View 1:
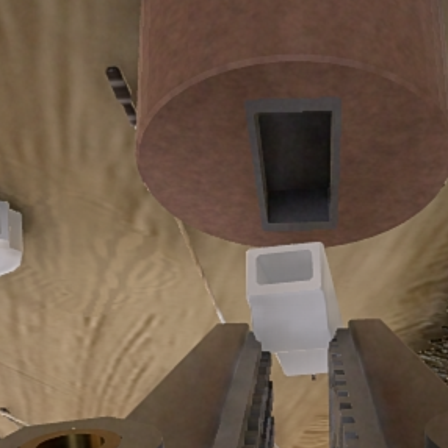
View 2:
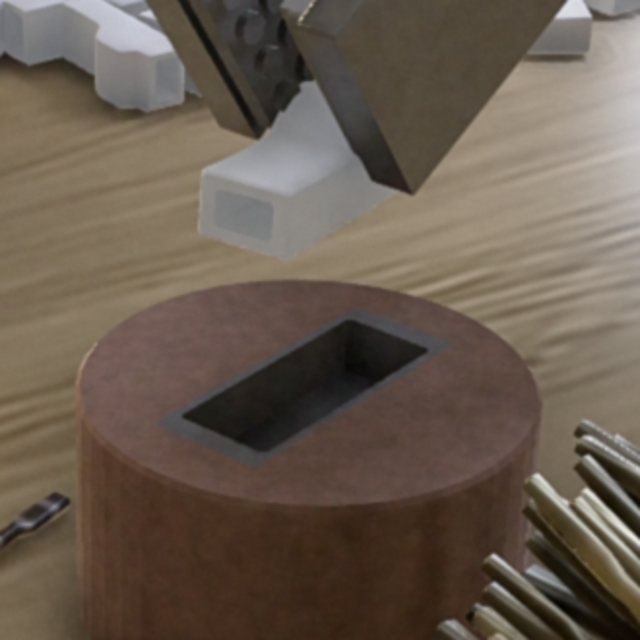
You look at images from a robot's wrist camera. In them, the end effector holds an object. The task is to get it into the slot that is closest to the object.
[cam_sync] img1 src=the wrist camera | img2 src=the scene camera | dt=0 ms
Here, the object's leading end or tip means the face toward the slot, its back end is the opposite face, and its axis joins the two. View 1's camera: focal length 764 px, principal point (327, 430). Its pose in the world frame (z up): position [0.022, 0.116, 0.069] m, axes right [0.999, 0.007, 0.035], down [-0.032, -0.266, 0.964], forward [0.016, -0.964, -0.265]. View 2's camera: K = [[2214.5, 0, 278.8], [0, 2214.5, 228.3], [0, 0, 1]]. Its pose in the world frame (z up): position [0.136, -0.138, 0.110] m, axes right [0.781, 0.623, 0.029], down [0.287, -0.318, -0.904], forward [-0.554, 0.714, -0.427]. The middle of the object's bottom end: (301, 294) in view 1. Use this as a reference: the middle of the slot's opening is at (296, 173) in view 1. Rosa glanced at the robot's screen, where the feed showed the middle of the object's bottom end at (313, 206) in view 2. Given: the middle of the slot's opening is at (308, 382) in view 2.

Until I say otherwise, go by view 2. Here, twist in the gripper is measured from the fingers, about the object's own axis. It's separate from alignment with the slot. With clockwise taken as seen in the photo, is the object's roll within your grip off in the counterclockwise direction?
Yes
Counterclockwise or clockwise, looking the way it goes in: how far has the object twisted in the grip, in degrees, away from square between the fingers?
counterclockwise, 8 degrees
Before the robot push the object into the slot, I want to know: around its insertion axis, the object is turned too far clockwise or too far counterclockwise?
Too far counterclockwise
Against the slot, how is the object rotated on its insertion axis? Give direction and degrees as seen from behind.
Anticlockwise 8°
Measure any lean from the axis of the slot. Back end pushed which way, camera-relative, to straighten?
Toward the camera.
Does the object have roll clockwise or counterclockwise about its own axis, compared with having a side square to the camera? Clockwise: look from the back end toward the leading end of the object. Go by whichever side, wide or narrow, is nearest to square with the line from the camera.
clockwise
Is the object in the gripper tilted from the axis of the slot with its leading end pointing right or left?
left
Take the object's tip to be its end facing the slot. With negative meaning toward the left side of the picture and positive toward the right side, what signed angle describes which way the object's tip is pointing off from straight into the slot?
-2°
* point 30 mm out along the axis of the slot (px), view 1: (302, 362)
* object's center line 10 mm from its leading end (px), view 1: (302, 358)
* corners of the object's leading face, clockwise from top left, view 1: (245, 247), (322, 239), (345, 332), (284, 338)
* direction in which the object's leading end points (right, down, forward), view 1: [-0.04, -0.95, 0.32]
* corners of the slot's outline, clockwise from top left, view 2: (178, 416), (349, 318), (431, 349), (263, 454)
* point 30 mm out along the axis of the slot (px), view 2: (319, 103)
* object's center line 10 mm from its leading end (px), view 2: (321, 108)
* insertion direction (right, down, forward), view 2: [-0.03, 0.90, 0.43]
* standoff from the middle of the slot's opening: 19 mm
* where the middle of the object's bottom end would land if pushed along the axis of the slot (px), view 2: (306, 384)
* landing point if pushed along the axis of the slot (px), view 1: (297, 175)
